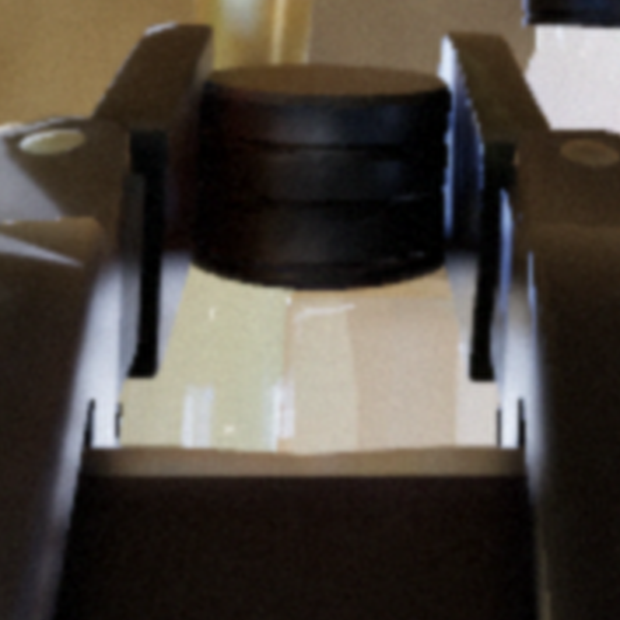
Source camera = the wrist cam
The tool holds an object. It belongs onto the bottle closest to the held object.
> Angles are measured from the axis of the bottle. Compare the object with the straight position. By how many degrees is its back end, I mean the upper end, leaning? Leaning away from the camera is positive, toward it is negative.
-4°
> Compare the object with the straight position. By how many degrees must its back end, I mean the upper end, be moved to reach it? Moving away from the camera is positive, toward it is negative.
+4°
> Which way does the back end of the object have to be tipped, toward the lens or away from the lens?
Away from the lens
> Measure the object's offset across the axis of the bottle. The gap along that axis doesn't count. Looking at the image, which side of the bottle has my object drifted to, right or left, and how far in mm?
Left, 9.2 mm
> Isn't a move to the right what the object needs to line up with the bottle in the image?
Yes
